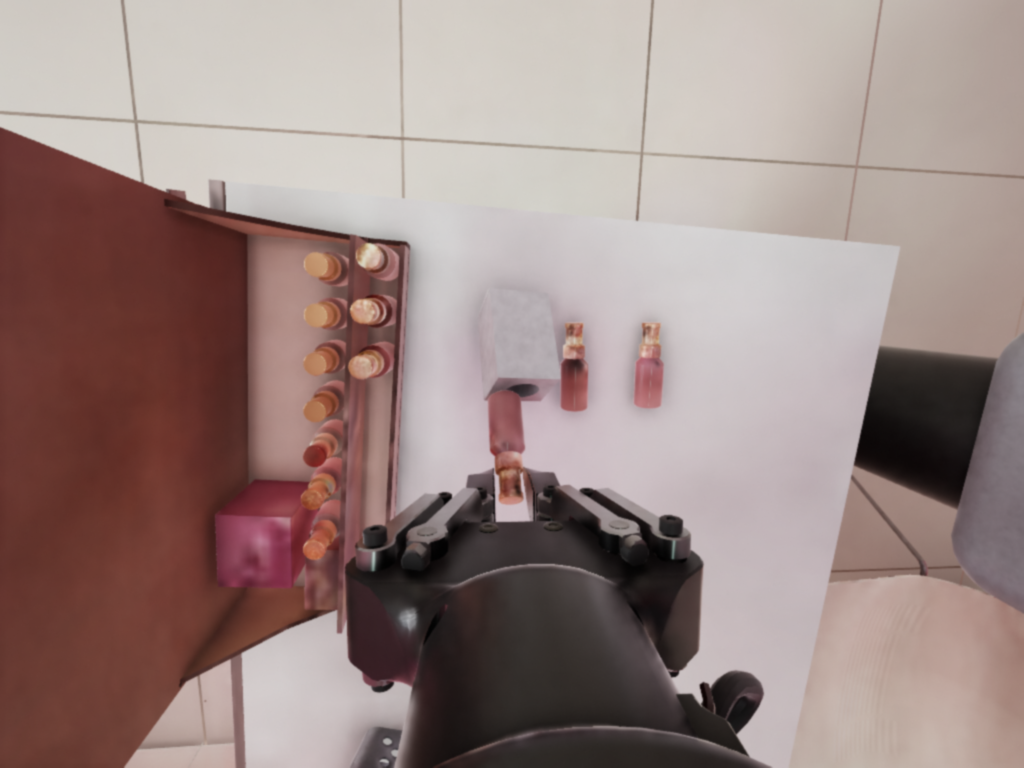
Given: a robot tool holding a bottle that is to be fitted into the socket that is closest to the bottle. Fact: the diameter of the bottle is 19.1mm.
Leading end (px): (503, 397)
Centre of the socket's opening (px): (522, 390)
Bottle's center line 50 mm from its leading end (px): (510, 482)
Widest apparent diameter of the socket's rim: 35 px
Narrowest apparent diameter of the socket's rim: 13 px
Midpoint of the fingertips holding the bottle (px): (508, 471)
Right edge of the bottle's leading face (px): (520, 396)
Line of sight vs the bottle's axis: 59°
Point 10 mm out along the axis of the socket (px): (523, 407)
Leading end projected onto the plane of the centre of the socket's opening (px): (503, 390)
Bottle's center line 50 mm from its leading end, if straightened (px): (512, 486)
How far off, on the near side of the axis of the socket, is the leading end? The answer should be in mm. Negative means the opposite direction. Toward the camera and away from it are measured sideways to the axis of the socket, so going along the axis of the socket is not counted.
+2.9
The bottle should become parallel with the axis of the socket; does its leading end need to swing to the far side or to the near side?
Near side
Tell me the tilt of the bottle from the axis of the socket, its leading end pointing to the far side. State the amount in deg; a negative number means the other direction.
+10
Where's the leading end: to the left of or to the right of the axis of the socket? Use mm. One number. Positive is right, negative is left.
-10.6
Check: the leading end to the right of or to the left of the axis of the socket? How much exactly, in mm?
Left, 10.6 mm
